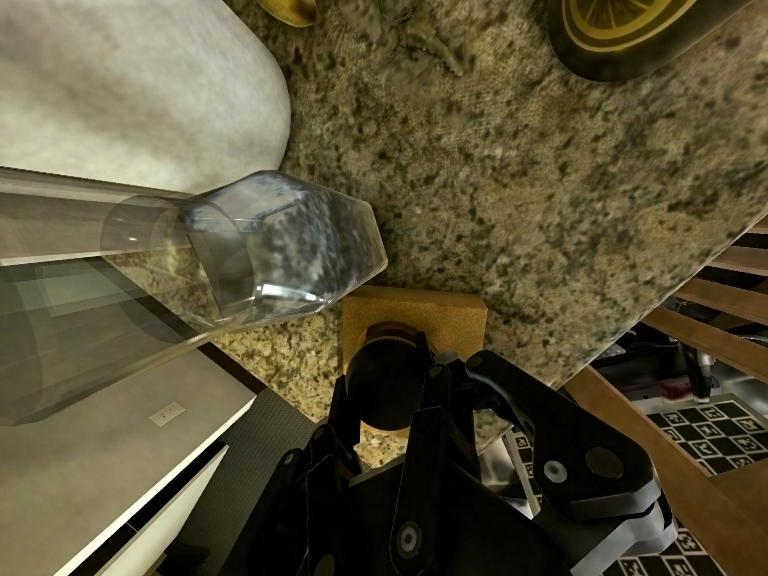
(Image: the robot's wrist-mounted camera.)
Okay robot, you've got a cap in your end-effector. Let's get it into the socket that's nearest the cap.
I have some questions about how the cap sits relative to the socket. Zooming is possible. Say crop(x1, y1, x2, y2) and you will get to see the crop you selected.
crop(320, 280, 460, 420)
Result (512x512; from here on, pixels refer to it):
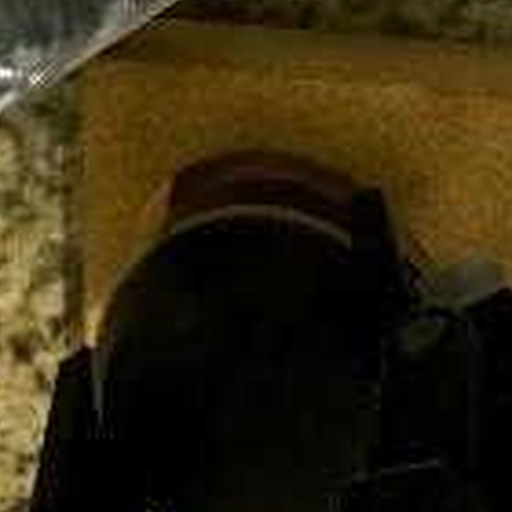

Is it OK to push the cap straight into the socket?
No. Swing the cap's tail end 6.7° left and 6.8° to the far side, pivoting on its leading end. Then push it straight in.

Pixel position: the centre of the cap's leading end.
x=262, y=295

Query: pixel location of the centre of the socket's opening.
x=267, y=283

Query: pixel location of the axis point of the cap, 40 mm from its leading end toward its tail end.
x=248, y=417

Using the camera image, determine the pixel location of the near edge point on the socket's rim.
x=315, y=160

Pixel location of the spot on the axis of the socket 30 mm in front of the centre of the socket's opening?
x=231, y=373

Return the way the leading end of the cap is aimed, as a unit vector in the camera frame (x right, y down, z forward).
[0.08, -0.16, 0.98]

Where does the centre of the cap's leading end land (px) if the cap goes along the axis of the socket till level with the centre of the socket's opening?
x=266, y=284

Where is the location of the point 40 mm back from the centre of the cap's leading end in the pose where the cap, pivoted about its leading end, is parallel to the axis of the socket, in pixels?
x=209, y=430
